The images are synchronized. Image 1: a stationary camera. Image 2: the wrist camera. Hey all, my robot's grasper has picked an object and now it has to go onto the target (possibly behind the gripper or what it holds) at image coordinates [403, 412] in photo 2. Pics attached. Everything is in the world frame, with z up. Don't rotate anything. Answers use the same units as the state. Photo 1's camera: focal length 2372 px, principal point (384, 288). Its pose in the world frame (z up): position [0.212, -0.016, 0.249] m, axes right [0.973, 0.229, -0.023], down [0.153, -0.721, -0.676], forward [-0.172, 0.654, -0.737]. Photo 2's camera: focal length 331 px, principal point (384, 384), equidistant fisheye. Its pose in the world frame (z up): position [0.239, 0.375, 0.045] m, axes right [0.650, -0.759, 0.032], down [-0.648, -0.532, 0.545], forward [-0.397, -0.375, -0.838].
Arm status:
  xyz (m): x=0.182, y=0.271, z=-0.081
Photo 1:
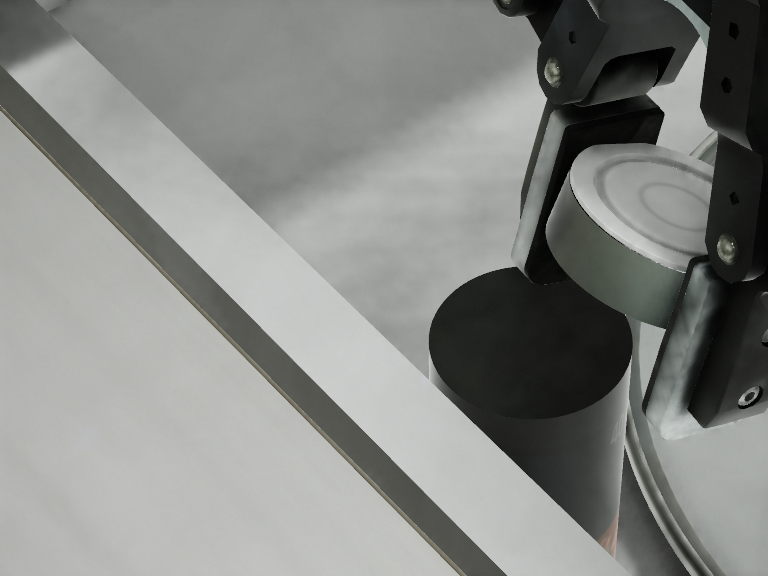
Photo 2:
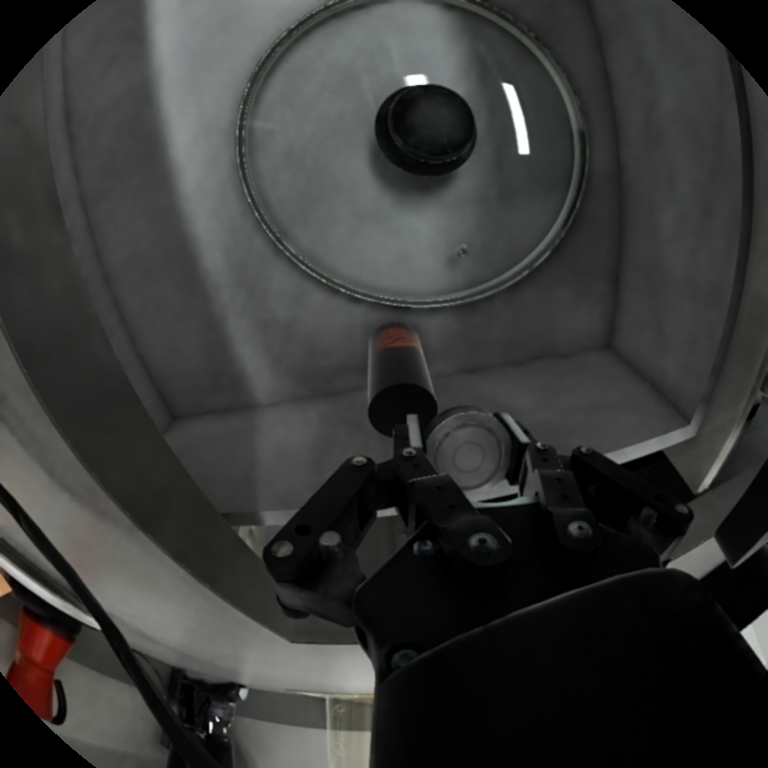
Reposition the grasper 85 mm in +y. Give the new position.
x=0.182, y=0.356, z=-0.081
